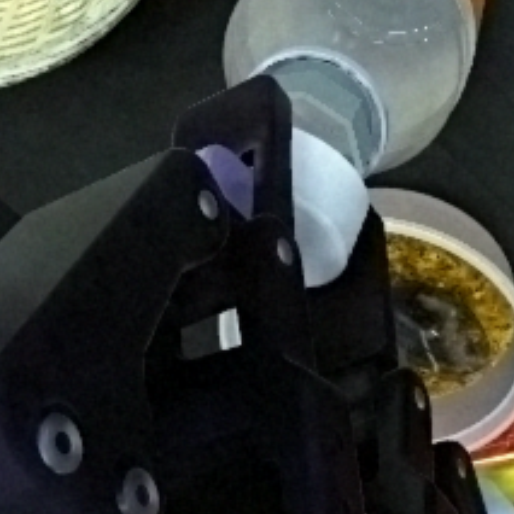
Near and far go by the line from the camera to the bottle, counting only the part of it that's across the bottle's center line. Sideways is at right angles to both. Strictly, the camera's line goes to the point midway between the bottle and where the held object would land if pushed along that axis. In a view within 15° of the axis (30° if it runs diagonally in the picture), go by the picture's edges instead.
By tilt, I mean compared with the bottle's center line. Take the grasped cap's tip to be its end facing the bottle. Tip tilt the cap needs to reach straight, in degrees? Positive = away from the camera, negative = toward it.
+22°
